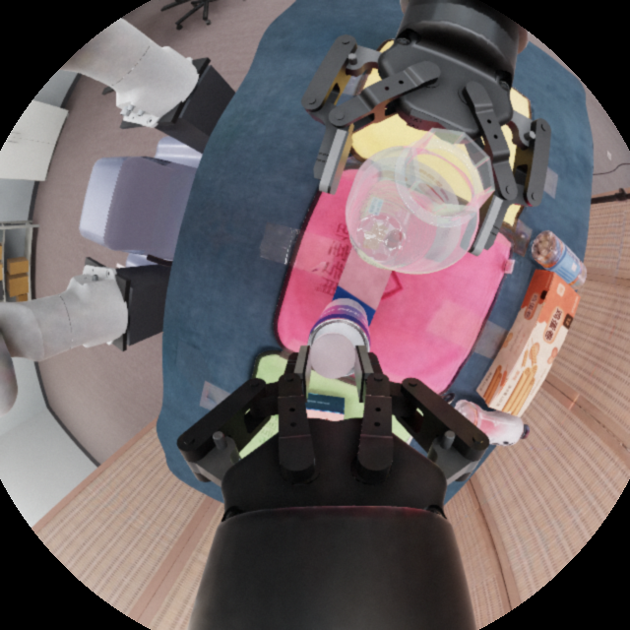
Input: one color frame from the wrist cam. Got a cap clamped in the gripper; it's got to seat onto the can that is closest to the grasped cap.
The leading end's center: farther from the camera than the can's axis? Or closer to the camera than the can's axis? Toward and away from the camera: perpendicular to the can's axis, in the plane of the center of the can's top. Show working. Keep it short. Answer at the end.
Leading end at [332, 353], can at [338, 348]
Gap along the axis ≈ 17.9 mm
Pushed straight on, it lands at [334, 345]
Its miss has a component of 1.6 px closer to the camera
Scale that way ≈ 1.14 px/mm
Offset = 1.6 / 1.14 = 1.4 mm
Answer: Closer
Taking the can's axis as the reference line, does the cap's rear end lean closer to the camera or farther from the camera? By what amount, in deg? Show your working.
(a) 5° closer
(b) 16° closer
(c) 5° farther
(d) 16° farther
Leading end at [332, 353]
10 mm back along its center line: [332, 355]
If it were straight, that would be at [330, 358]
The difference has a component of 3.5 px closer to the camera
At about 1.29 px/mm, that's 3.5 / 1.29 = 2.7 mm
Its rear end leans asin(2.7 / 10) = 16° that way, so its leading end points farther from the camera
Answer: b
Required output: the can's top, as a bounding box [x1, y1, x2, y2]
[312, 322, 364, 371]
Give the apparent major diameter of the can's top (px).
53 px
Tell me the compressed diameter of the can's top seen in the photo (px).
49 px
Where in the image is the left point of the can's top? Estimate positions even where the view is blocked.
[312, 341]
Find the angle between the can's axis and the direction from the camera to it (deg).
21°
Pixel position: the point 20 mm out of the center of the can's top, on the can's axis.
[336, 357]
